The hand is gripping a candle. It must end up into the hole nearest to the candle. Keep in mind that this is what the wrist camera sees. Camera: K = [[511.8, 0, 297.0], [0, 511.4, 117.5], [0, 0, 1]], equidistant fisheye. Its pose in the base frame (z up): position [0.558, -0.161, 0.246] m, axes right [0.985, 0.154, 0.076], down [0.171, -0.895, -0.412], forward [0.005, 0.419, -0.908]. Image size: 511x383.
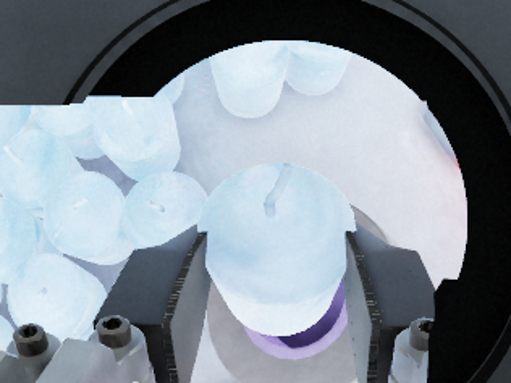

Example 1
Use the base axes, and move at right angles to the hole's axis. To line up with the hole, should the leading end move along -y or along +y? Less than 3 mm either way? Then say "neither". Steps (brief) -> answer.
Move down in the image ≈ 1.1 mm, along [-0.23, -0.97, -0.10]
Move farther from the camera ≈ 1.3 mm, along [-0.82, 0.25, -0.52]
y: 1.1 × -0.97 + 1.3 × 0.25 = -0.7 mm
Final answer: neither
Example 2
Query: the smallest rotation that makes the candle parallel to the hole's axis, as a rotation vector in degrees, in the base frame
[10, -26, 7]
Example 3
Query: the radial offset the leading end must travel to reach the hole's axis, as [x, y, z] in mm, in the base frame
[-1.3, -0.7, -0.8]
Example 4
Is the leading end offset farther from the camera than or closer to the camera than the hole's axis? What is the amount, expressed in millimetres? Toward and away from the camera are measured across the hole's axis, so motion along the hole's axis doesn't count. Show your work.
Leading end at (278, 285), hole at (294, 295)
Gap along the axis ≈ 13.6 mm
Pushed straight in, it lands at (298, 293)
Its miss has a component of 3.5 px closer to the camera
Scale that way ≈ 2.65 px/mm
Offset = 3.5 / 2.65 = 1.3 mm
Final answer: 1.3 mm closer
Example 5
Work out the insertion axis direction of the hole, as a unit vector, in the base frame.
[0.53, -0.04, -0.85]
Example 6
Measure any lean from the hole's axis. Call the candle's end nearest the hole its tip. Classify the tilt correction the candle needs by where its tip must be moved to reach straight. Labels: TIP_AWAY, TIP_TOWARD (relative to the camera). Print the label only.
TIP_TOWARD
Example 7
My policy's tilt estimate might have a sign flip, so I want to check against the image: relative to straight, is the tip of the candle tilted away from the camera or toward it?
The tip is tilted away from the camera.
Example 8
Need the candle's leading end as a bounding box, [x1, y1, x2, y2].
[224, 237, 333, 337]
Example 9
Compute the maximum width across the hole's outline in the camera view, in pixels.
107
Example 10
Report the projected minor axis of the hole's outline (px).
94
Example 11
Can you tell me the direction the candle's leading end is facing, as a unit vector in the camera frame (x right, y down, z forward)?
[-0.02, 0.62, 0.78]
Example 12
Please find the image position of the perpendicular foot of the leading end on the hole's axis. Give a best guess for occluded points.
(274, 287)
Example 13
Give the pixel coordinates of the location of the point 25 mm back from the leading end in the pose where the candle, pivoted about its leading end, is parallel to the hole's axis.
(234, 265)
